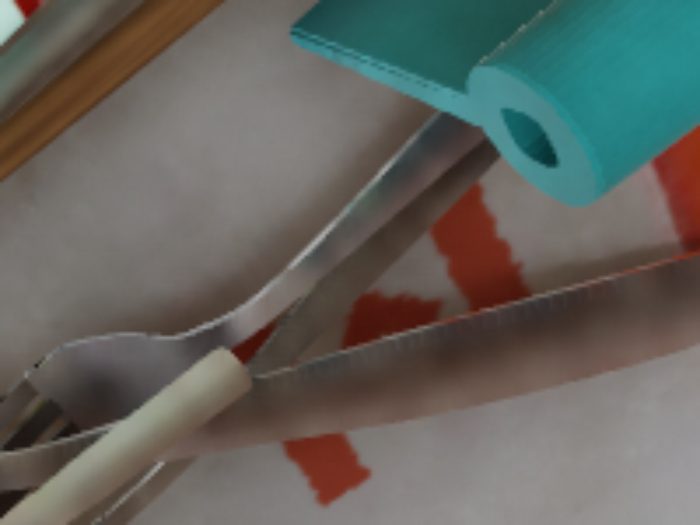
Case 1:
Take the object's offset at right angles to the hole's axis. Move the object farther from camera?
No
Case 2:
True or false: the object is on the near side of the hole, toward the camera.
False
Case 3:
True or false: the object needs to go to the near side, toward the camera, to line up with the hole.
True
